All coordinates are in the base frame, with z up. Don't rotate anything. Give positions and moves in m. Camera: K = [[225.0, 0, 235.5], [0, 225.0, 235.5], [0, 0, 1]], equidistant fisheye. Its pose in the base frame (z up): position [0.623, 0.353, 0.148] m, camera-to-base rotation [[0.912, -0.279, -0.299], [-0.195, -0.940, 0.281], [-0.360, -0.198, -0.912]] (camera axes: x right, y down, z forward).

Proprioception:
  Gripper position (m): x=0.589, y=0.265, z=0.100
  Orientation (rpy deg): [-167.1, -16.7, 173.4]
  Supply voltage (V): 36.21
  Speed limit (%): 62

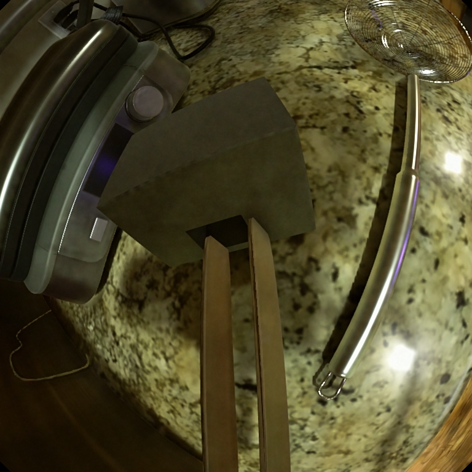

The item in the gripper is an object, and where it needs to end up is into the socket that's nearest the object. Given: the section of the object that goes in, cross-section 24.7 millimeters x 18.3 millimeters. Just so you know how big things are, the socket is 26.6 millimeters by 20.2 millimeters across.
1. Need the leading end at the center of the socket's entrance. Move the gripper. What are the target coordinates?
x=0.582, y=0.267, z=0.102

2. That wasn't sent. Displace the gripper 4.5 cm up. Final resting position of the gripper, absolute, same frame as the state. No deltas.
x=0.589, y=0.265, z=0.145
